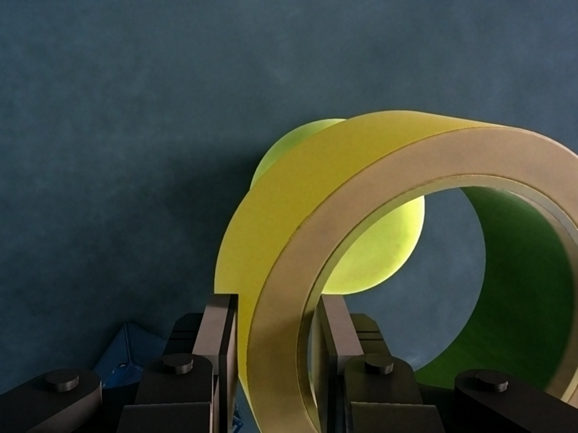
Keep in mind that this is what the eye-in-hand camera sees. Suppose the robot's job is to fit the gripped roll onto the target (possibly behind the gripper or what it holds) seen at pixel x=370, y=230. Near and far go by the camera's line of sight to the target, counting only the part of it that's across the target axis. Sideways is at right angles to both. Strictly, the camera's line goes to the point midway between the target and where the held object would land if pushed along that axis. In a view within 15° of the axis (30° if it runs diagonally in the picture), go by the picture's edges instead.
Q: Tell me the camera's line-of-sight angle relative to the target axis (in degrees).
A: 29°

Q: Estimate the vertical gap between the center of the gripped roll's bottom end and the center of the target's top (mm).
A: 10 mm

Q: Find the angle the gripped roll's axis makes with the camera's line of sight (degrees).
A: 29°

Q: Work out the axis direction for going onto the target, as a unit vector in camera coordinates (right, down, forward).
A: [-0.29, -0.25, 0.92]

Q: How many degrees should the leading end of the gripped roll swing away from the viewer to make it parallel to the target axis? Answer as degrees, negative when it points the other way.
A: -3

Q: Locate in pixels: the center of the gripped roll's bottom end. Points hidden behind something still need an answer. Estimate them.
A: [378, 274]

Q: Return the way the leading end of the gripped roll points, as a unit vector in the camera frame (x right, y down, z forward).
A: [-0.25, -0.23, 0.94]

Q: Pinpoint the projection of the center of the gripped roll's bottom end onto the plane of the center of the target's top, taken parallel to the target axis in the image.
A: [366, 264]

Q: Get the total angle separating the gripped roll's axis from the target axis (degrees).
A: 3°
